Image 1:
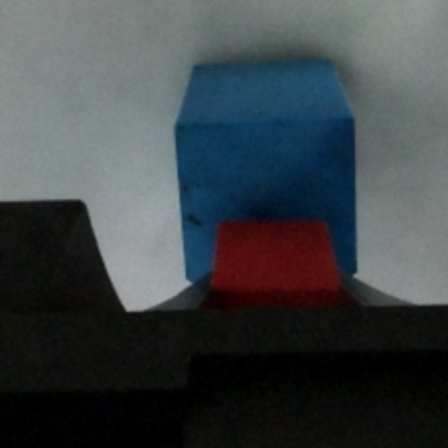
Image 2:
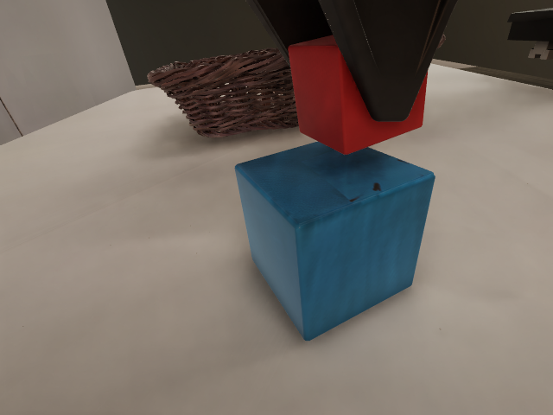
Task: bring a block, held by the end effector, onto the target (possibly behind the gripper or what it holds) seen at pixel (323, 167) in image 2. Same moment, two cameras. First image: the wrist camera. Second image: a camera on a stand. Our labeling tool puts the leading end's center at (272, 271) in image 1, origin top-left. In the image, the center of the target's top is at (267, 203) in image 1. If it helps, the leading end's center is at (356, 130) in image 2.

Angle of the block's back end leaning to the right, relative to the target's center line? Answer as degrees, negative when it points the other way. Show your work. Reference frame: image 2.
Leading end at (356, 130)
10 mm back along its center line: (355, 100)
If it were straight, that would be at (357, 100)
The difference has a component of 1.8 px to the left
At about 3.2 px/mm, that's 1.8 / 3.2 = 0.6 mm
Its back end leans asin(0.6 / 10) = 3° that way, so its leading end points to the right
Final answer: -3
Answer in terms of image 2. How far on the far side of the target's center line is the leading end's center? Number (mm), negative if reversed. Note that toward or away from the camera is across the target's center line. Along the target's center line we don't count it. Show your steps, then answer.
Image 2: leading end at (356, 130), target at (323, 167)
Image 1: leading end at (272, 271), target at (267, 203)
Let g be the gap along the axis, d the offset away from image 2's camera, and s the offset to the right in image 2
s ≈ 10.9 mm
In image 2 it looks 12.2 mm out along the axis: 0.91 g + 0.42 d - 0.03 s = 12.2
In image 1 it looks 0.6 mm across the axis (right is positive): 0.8 d - 0.59 s = 0.6
Solving: g = 9.7 mm, d = 8.8 mm
Final answer: 8.8
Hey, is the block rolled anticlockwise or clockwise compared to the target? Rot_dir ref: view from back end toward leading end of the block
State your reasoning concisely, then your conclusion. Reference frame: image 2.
Across its leading end, its midline runs from (319, 143) to (390, 118)
Matched to the target, that would run from (320, 143) to (389, 118)
So it's rolled about 2° clockwise
Final answer: clockwise
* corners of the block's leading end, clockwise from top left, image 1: (218, 219), (326, 219), (325, 322), (220, 323)
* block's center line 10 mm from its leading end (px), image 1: (273, 296)
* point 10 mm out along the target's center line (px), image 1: (268, 225)
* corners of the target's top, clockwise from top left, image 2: (232, 164), (338, 134), (438, 172), (296, 227)
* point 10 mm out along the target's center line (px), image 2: (322, 139)
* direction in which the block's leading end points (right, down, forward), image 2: [0.17, 0.82, 0.55]
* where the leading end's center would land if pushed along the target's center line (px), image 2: (355, 156)
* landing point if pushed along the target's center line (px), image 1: (271, 248)
